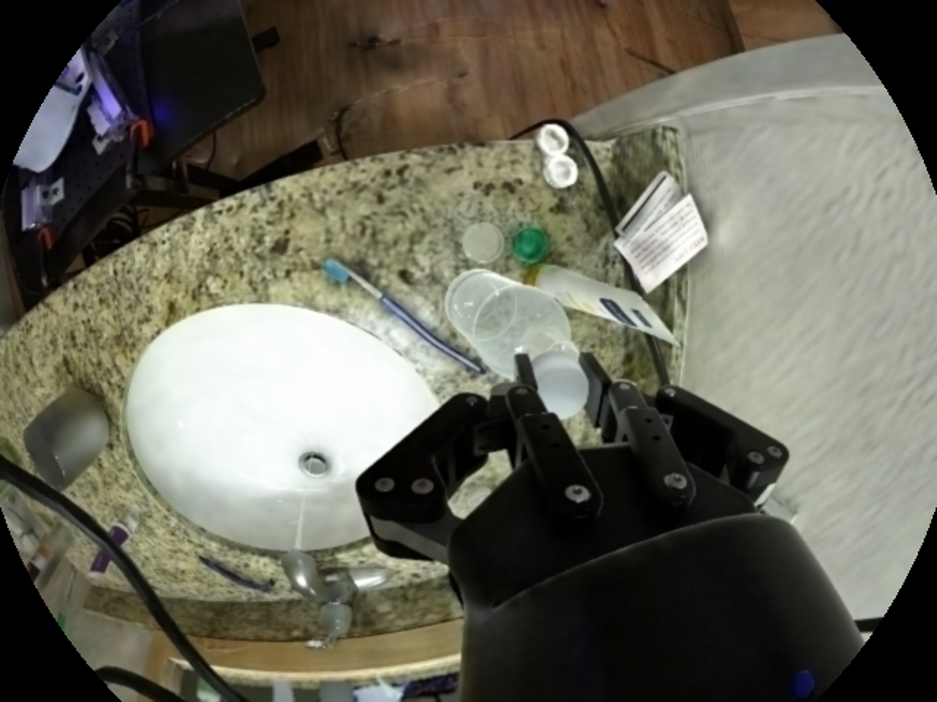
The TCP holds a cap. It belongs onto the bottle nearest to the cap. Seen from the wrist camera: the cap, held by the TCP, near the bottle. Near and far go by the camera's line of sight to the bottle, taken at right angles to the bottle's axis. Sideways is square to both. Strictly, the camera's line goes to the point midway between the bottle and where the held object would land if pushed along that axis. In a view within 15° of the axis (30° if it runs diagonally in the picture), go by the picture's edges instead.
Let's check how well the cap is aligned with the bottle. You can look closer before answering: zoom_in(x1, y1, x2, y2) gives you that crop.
zoom_in(470, 310, 620, 460)
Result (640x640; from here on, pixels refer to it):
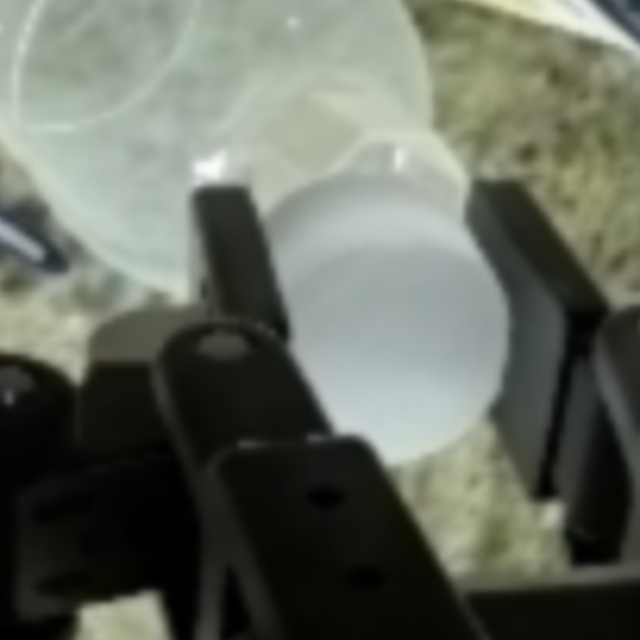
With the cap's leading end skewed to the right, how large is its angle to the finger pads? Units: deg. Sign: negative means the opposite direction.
-1
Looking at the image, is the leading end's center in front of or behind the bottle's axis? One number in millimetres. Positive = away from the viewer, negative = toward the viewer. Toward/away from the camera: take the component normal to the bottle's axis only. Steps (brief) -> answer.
Leading end at (356, 283), bottle at (387, 217)
Gap along the axis ≈ 4.3 mm
Pushed straight on, it lands at (339, 269)
Its miss has a component of 5.3 px toward the viewer
Scale that way ≈ 6.7 px/mm
Offset = 5.3 / 6.7 = 0.8 mm
=> -0.8
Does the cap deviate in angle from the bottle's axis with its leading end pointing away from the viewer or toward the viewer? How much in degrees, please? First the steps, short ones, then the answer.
Leading end at (356, 283)
10 mm back along its center line: (372, 323)
If it were straight, that would be at (397, 318)
The difference has a component of 13.7 px toward the viewer
At about 6.93 px/mm, that's 13.7 / 6.93 = 2.0 mm
Its rear end leans asin(2.0 / 10) = 12° that way, so its leading end points away from the viewer
=> 12 deg away
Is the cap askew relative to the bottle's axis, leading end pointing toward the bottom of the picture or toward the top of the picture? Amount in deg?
12 deg up
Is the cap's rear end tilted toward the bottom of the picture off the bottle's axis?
Yes
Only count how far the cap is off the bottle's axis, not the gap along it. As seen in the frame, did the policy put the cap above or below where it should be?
Below
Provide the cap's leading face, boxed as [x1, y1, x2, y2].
[233, 169, 475, 389]
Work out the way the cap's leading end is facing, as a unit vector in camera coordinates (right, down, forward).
[0.04, -0.37, 0.93]
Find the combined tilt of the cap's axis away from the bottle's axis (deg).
17
